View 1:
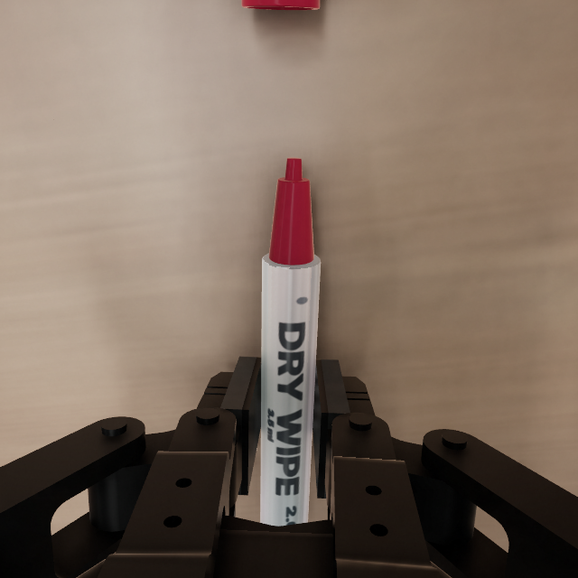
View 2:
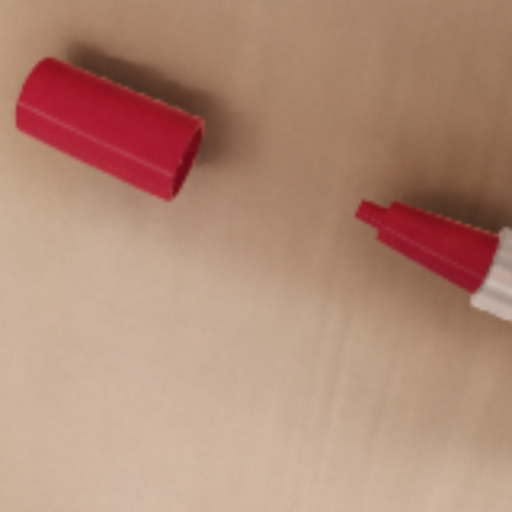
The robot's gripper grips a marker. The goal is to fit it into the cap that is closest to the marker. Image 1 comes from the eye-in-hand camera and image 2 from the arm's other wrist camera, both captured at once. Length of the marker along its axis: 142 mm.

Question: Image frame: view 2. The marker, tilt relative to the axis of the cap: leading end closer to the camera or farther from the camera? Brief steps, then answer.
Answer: If it were straight, the marker would be seen about 92° from end-on
It's seen about 88° from end-on
Its tail end leans 92 - 88 = 4° closer to the camera, so its leading end points farther from the camera
Final answer: farther
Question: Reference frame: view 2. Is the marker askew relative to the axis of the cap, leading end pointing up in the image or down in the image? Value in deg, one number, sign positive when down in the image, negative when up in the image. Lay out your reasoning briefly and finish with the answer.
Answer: Leading end at (358, 207)
20 mm back along its center line: (459, 253)
If it were straight, that would be at (460, 247)
The difference has a component of 5.5 px down in the image
At about 5.46 px/mm, that's 5.5 / 5.46 = 1.0 mm
Its tail end leans asin(1.0 / 20) = 3° that way, so its leading end points up in the image
Final answer: -3
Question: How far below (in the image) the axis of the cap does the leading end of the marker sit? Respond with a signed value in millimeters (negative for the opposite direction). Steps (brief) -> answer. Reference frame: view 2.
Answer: Leading end at (358, 207), cap at (187, 161)
Gap along the axis ≈ 32.1 mm
Pushed straight in, it lands at (195, 140)
Its miss has a component of 22.7 px up in the image
Scale that way ≈ 5.46 px/mm
Offset = 22.7 / 5.46 = 4.2 mm
Final answer: -4.2
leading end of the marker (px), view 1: (294, 158)
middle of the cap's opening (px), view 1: (280, 8)
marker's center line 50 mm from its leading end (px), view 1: (289, 341)
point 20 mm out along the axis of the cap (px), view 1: (279, 106)
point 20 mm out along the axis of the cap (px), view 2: (288, 203)
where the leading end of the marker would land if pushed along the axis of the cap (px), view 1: (297, 9)
